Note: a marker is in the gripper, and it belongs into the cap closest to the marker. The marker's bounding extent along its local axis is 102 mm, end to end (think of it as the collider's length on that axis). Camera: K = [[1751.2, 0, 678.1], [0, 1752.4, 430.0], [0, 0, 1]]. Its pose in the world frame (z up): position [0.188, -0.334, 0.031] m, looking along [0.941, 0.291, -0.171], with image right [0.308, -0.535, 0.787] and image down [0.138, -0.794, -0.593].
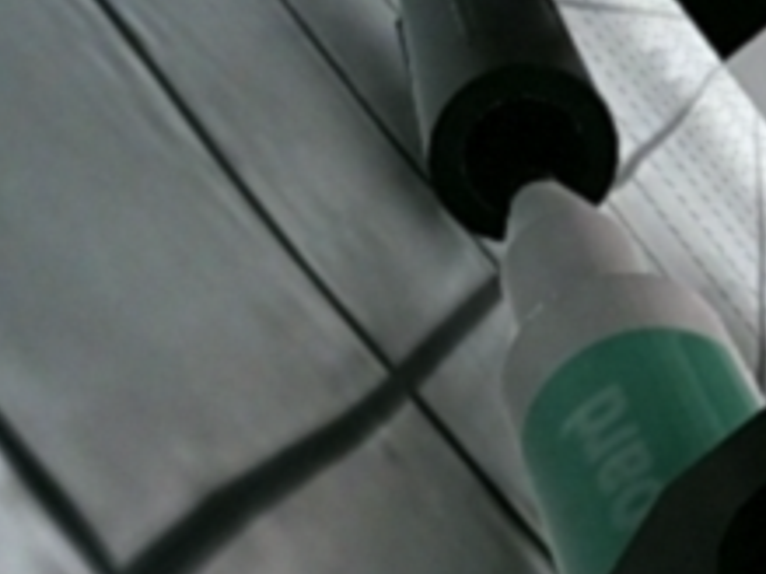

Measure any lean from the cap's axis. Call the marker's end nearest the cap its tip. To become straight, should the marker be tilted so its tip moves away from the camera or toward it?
It should be tilted so its tip moves away from the camera.
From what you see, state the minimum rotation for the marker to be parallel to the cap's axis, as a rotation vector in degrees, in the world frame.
[1, -1, -3]
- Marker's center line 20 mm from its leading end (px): x=590, y=318
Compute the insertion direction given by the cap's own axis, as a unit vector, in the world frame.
[0.63, 0.77, 0.00]
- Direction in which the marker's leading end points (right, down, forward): [-0.26, -0.55, 0.79]
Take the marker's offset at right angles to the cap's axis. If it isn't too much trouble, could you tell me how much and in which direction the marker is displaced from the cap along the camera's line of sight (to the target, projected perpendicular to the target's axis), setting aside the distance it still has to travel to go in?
1 mm toward the camera
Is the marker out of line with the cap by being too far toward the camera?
Yes
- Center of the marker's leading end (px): x=533, y=190
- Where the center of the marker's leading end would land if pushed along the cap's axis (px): x=519, y=152
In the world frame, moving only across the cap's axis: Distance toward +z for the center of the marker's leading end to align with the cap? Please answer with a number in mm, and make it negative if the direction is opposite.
0
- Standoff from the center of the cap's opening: 8 mm
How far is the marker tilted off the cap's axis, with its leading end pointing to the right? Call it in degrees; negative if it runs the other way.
-2
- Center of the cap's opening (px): x=525, y=158
